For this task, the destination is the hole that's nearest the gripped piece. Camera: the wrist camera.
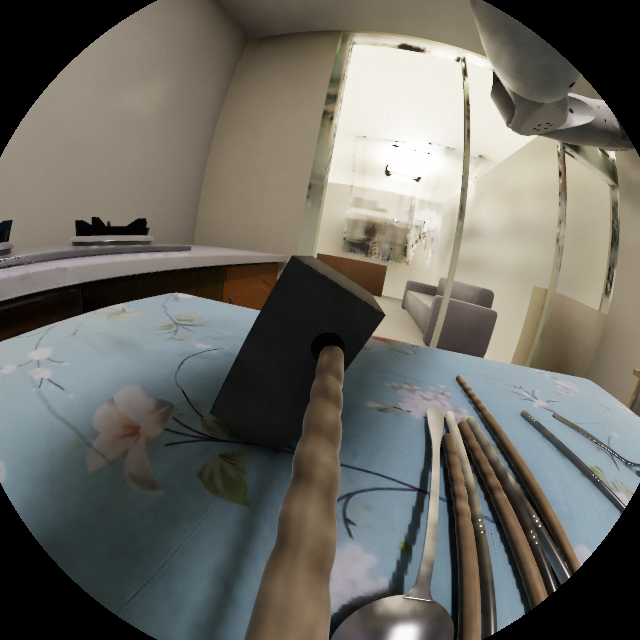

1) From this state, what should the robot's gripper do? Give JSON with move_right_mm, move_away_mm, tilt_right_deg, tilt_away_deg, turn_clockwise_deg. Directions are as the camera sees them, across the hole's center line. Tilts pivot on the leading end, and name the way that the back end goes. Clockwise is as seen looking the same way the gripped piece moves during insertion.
{"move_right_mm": -1.7, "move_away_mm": 2.8, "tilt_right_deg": 0, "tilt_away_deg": 0, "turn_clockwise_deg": 0}
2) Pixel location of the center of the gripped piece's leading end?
(331, 355)
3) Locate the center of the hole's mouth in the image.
(328, 349)
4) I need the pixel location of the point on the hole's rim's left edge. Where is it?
(310, 346)
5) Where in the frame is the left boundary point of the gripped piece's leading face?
(319, 353)
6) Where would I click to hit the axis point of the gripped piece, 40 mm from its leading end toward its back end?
(319, 441)
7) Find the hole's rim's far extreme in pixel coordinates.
(325, 364)
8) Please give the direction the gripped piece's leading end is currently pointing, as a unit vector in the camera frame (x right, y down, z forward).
[0.10, -0.26, 0.96]
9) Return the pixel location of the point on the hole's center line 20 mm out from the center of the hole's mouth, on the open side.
(323, 373)
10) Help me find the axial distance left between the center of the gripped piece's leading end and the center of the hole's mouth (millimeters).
12 mm
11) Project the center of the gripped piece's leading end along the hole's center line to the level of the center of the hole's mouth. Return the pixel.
(333, 343)
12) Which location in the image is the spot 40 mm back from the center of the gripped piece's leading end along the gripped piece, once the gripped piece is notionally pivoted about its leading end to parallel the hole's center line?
(318, 440)
